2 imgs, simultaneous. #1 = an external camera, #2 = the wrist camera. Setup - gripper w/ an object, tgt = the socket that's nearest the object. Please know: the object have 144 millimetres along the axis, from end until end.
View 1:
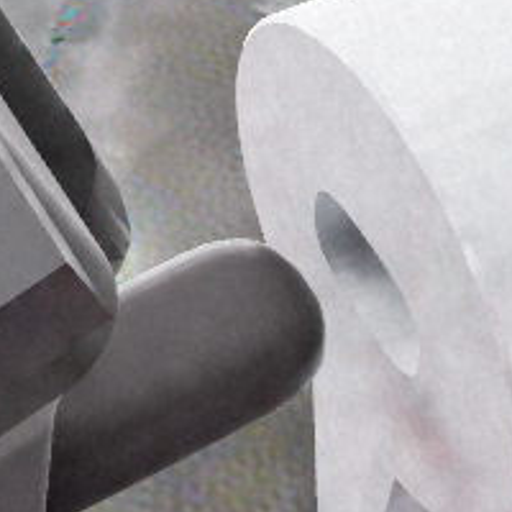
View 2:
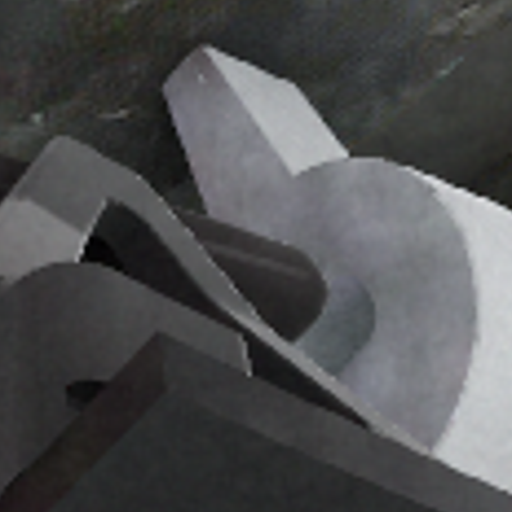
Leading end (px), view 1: (307, 290)
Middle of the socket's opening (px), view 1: (365, 282)
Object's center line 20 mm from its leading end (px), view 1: (136, 379)
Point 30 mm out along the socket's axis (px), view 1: (101, 401)
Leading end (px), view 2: (306, 315)
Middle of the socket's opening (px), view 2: (321, 338)
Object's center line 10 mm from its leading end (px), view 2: (257, 300)
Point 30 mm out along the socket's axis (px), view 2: (180, 298)
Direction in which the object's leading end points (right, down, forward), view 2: [0.74, 0.39, 0.54]
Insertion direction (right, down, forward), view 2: [0.70, 0.38, 0.60]
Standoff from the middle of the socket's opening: 5.4 mm
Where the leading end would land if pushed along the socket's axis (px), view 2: (329, 321)
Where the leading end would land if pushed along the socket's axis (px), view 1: (352, 270)
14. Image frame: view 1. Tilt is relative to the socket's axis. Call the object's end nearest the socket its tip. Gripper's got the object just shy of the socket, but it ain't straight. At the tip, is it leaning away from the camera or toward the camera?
Toward
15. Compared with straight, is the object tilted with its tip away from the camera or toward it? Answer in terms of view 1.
It's tilted with its tip toward the camera.
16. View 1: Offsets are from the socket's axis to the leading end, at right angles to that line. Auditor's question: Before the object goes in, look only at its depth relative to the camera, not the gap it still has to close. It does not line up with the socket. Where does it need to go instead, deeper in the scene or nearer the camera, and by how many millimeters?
Nearer the camera, 2.3 mm
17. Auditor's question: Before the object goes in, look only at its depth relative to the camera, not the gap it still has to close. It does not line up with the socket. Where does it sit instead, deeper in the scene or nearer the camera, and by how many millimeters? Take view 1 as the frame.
Deeper in the scene, 2.3 mm
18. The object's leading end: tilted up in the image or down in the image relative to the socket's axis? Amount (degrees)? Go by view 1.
Up, 3°
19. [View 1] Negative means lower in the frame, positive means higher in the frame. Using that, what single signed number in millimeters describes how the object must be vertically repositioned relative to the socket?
-1.7 mm
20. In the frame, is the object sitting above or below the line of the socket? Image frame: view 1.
Above
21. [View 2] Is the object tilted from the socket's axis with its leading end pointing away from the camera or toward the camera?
Toward
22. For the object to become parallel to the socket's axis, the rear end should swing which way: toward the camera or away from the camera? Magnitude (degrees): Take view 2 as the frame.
Toward, 4°
